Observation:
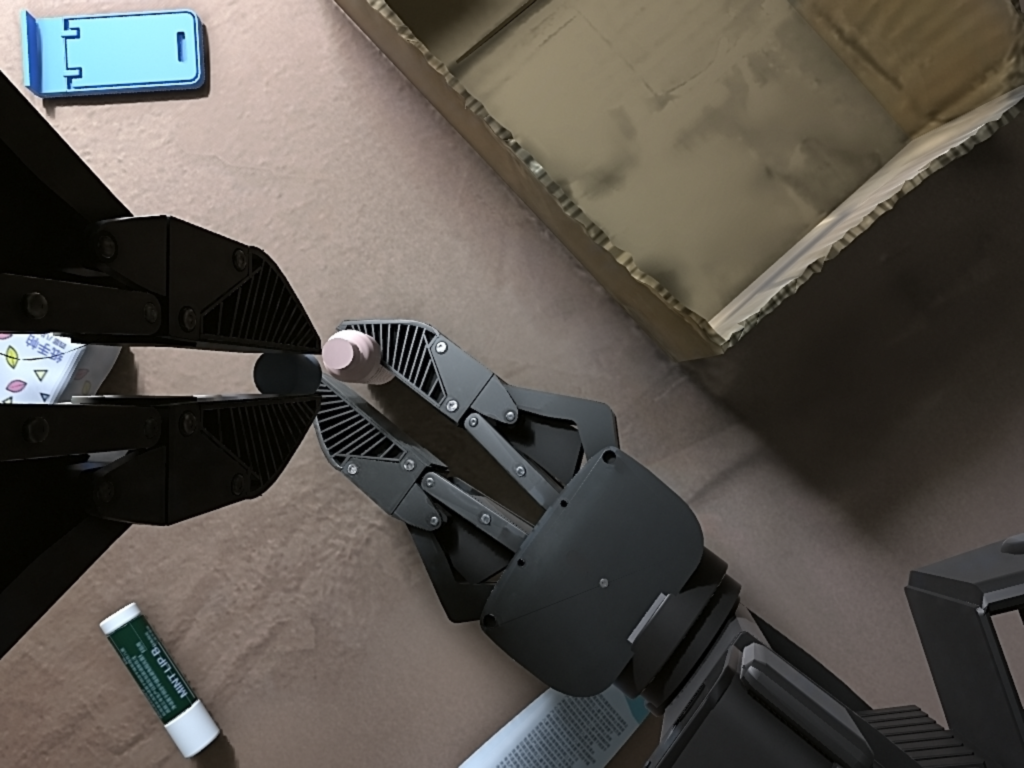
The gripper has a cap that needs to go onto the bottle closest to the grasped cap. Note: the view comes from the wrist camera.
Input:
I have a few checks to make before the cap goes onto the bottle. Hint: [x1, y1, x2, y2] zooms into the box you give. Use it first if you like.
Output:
[230, 300, 370, 440]
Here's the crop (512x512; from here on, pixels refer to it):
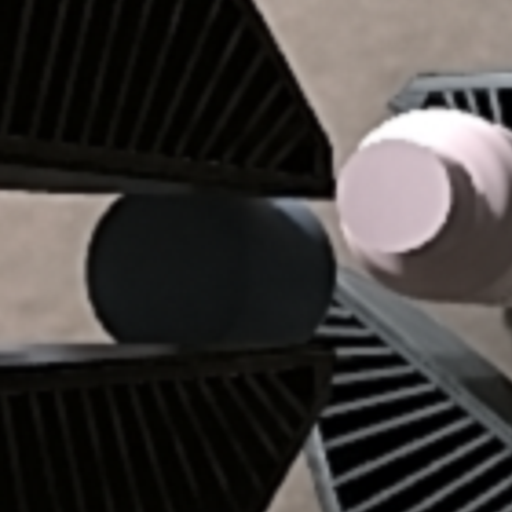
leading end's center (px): (264,274)
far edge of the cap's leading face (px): (190,261)
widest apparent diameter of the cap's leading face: 172 px
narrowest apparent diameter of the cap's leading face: 151 px
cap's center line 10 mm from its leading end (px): (196,271)
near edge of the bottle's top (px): (450,203)
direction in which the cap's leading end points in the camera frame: [0.25, 0.01, 0.97]
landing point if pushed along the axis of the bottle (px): (355,281)
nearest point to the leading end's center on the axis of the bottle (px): (308,176)

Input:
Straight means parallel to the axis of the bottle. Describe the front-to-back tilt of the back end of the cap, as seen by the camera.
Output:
Leaning away from the camera

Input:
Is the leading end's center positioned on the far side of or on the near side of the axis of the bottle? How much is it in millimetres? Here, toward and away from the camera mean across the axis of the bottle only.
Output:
2.5 mm to the far side

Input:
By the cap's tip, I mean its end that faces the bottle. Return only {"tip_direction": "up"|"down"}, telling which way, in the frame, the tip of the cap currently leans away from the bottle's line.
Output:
{"tip_direction": "up"}

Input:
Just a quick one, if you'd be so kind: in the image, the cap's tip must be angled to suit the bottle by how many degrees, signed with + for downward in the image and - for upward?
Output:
+2°

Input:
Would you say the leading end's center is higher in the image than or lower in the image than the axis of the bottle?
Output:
lower

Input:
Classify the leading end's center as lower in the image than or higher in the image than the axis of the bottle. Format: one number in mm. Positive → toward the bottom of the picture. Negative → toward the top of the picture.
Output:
9.1
